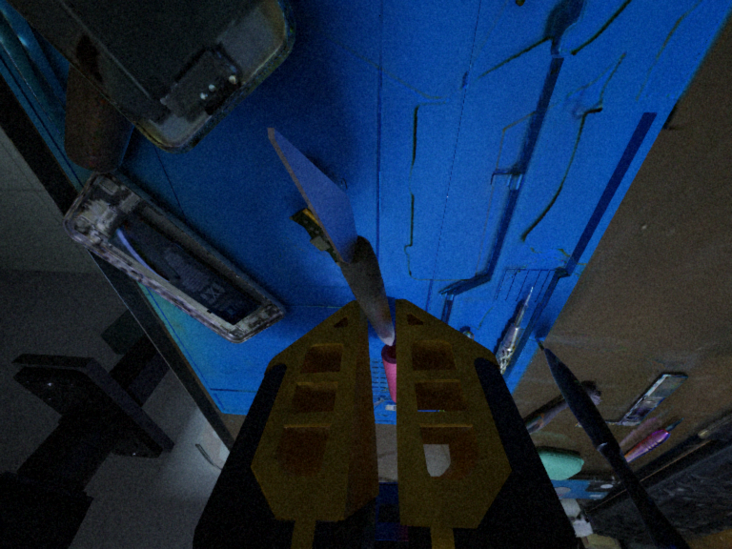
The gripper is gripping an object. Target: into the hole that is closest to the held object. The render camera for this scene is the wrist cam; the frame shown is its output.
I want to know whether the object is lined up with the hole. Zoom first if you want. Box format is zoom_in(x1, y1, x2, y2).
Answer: zoom_in(330, 280, 430, 380)
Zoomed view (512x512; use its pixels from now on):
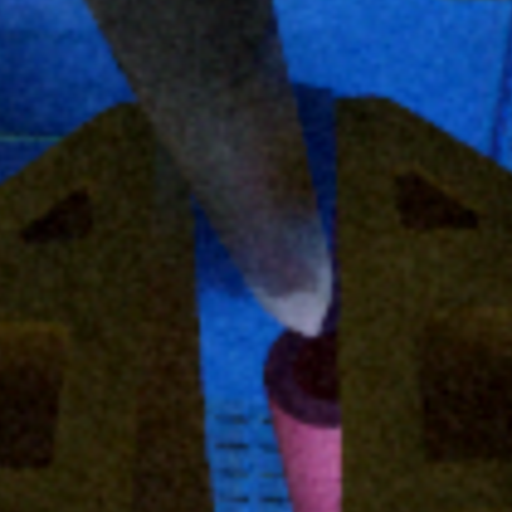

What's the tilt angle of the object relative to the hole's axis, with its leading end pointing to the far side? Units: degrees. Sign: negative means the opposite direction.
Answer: 32.2

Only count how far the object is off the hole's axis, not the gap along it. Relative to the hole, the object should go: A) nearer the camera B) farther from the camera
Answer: A

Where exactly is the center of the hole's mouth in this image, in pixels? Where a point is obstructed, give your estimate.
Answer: (335, 366)

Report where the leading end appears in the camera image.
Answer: (310, 327)

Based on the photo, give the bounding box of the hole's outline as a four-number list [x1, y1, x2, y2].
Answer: [292, 332, 377, 402]

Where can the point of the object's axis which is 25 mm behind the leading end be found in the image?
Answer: (298, 297)

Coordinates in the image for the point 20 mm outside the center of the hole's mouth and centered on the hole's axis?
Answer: (315, 251)

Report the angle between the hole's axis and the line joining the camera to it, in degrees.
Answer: 37.9°

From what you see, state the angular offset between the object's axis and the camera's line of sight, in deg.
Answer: 7.5°

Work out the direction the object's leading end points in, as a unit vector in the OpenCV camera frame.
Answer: [0.13, 0.36, 0.92]

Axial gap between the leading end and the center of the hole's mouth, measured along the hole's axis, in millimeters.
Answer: 1.9 mm

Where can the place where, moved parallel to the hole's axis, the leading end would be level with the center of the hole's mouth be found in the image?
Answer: (312, 337)
